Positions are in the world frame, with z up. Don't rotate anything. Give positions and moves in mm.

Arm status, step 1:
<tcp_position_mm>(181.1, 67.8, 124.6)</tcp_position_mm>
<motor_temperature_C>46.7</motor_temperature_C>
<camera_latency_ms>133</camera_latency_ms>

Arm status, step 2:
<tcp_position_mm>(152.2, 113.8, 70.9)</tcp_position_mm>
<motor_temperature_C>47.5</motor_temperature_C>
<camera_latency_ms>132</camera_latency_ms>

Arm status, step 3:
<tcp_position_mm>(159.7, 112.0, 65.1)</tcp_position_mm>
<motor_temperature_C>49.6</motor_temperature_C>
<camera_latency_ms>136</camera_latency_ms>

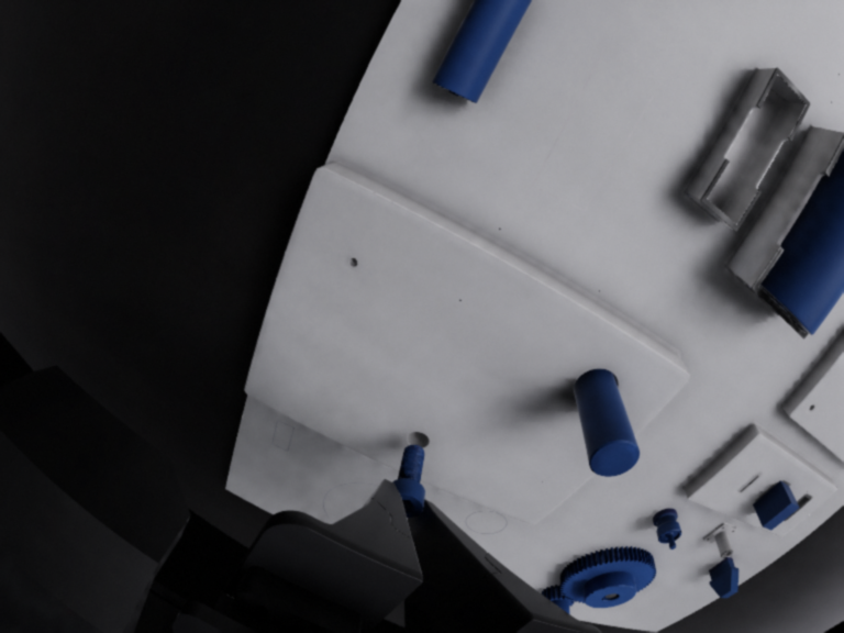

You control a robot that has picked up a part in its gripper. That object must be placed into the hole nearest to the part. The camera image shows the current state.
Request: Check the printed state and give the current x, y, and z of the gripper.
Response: (159.7, 112.0, 65.1)
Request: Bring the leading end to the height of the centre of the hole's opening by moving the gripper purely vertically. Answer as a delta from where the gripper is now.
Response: (0.0, 0.0, -9.3)
